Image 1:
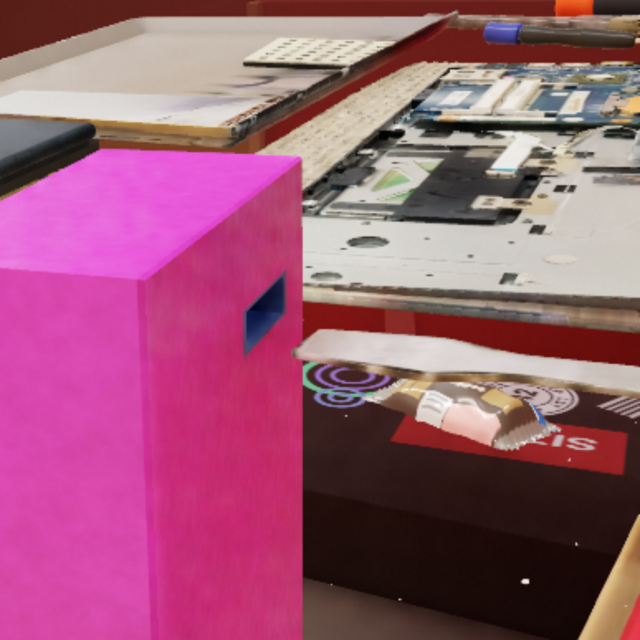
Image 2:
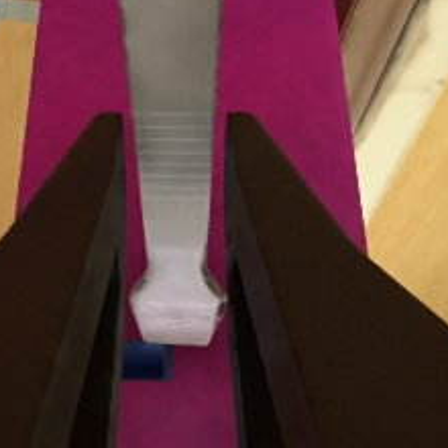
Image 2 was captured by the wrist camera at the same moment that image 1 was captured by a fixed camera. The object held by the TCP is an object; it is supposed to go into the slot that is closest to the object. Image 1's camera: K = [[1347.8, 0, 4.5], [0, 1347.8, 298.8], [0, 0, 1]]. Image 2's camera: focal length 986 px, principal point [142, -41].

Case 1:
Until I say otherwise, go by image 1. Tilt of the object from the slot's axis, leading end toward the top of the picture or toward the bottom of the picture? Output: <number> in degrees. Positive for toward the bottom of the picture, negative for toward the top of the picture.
-1

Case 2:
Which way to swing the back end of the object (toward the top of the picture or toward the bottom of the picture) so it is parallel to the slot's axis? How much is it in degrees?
up, 1 degree

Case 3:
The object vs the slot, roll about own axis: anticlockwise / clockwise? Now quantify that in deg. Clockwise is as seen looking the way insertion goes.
clockwise, 1 degree

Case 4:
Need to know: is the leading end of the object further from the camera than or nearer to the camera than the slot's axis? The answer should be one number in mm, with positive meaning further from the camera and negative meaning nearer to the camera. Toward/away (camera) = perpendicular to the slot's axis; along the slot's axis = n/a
-10.1
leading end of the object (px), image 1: [299, 342]
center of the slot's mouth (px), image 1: [265, 312]
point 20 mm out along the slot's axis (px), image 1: [414, 325]
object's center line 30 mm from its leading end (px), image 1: [548, 371]
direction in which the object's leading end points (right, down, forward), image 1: [-0.89, -0.10, 0.45]
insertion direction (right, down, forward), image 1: [-0.88, -0.08, 0.46]
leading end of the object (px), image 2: [177, 343]
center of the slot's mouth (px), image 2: [111, 359]
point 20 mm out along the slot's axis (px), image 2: [103, 311]
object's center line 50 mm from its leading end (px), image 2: [172, 180]
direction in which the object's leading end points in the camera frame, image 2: [0.04, 0.67, 0.74]
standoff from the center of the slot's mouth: 7.8 mm
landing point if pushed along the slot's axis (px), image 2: [177, 361]
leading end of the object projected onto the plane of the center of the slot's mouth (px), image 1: [241, 336]

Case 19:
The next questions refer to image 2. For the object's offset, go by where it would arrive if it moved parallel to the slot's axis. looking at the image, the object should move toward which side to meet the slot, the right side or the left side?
the left side
